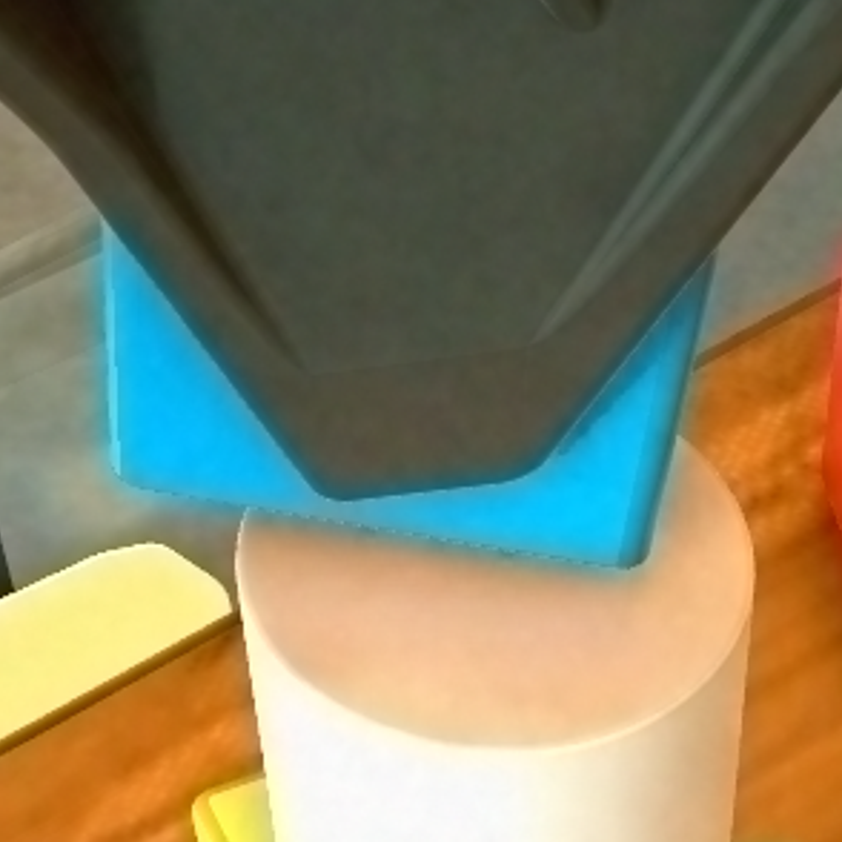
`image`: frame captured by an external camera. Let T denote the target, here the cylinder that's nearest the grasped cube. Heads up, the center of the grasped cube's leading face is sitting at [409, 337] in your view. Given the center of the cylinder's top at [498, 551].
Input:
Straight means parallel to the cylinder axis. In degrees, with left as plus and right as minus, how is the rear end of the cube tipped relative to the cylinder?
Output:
-7°

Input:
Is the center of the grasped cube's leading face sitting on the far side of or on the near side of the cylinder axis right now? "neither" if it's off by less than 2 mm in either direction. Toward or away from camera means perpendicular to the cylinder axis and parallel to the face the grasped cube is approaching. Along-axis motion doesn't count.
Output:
far side

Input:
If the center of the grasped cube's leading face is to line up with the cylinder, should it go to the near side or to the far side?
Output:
near side

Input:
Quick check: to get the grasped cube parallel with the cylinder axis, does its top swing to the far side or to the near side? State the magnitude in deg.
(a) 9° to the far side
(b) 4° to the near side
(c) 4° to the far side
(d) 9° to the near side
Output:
c

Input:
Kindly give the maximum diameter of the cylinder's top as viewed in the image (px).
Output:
520

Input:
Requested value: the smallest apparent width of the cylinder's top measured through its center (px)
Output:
381

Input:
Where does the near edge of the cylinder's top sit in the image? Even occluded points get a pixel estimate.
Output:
[510, 754]

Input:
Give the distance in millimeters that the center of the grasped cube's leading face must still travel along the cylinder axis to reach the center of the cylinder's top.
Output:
3.4 mm

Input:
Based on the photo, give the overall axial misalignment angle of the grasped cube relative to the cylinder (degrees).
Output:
8
